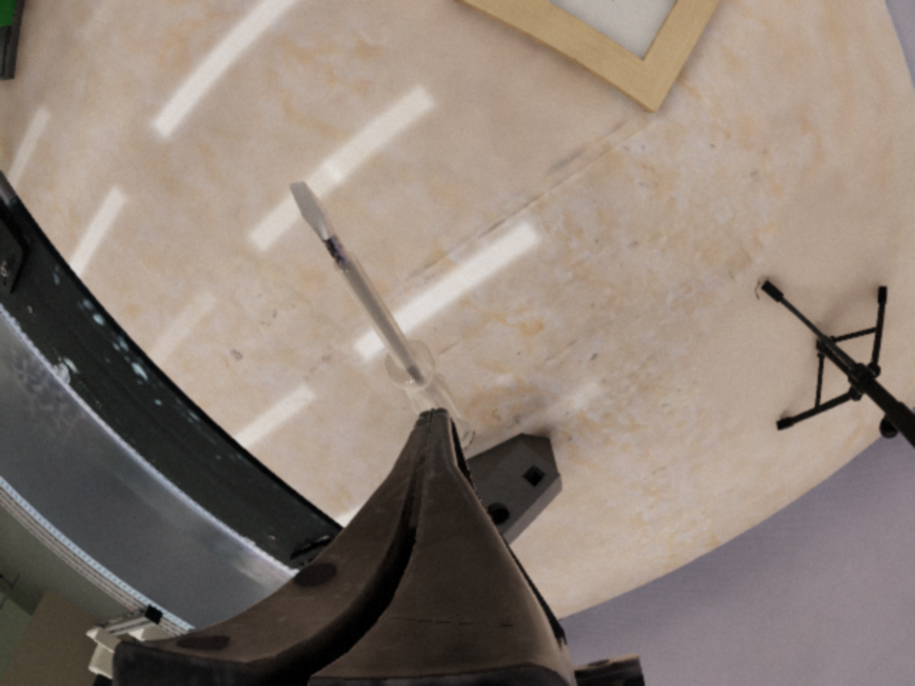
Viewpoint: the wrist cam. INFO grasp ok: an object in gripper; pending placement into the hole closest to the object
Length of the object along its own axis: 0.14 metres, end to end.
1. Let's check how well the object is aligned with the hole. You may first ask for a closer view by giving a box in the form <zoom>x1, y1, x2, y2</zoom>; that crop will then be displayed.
<zoom>340, 340, 570, 570</zoom>
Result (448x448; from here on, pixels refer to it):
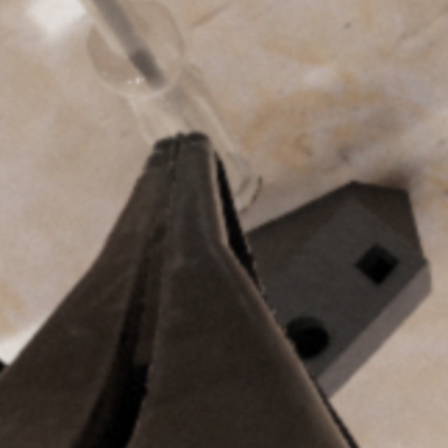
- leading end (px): (230, 190)
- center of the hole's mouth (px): (306, 337)
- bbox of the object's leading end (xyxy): [202, 163, 259, 218]
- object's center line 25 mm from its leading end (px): (205, 153)
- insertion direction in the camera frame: [0.24, 0.55, 0.80]
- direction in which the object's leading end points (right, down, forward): [0.19, 0.47, 0.86]
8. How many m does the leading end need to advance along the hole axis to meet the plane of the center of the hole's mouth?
Can't tell exactly from this far: roughly 0.1180 to 0.1500 m. A closer look would settle it.
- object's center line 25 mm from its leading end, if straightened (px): (200, 142)
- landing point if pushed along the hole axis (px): (314, 319)
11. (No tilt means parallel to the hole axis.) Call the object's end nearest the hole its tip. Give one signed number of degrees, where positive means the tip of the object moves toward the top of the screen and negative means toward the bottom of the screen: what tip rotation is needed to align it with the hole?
-5
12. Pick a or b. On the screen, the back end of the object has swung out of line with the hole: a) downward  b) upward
a
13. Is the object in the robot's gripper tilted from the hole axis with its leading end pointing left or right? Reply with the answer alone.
left
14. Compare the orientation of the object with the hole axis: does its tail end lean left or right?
right
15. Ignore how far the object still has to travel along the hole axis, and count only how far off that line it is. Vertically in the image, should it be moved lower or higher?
Lower
